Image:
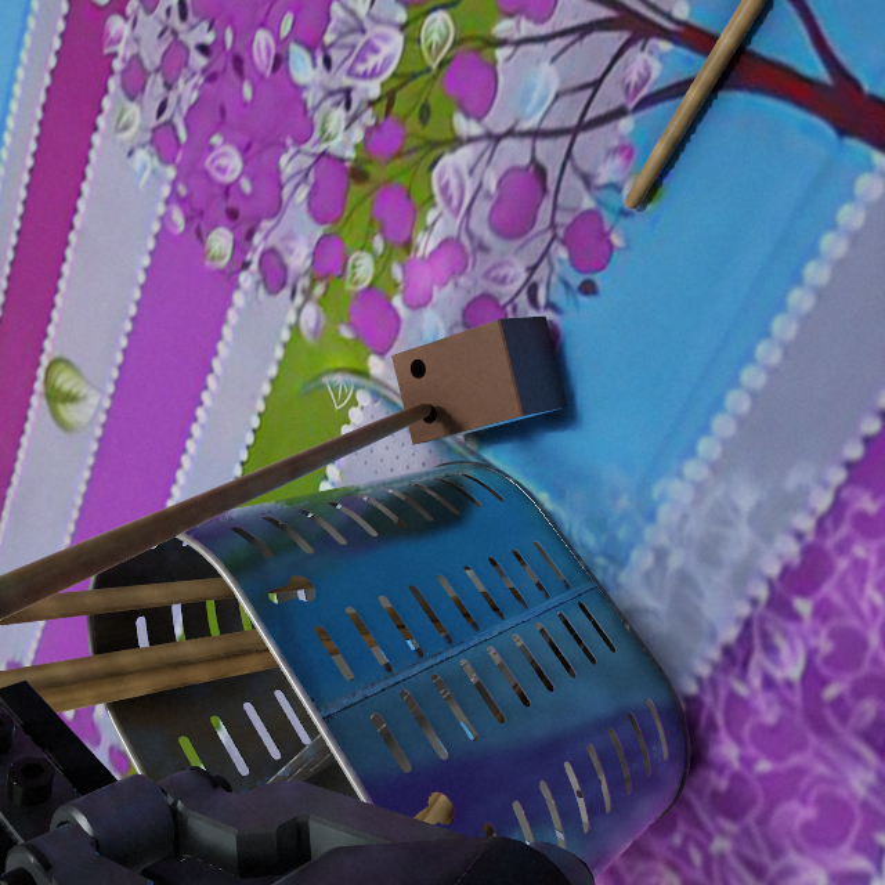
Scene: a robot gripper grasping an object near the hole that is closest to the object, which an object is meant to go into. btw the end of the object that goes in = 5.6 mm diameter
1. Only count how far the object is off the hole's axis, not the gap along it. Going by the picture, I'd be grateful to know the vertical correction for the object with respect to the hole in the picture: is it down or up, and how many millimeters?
Down, 1.8 mm
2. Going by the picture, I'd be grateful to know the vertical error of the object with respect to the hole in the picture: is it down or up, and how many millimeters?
Up, 1.8 mm
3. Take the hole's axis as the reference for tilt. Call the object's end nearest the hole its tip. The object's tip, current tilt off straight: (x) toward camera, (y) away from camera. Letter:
y
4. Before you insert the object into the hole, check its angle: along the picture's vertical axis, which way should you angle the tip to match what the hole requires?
Down
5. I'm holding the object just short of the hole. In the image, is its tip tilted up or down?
Up
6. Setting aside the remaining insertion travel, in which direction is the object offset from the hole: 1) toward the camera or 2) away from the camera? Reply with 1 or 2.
1
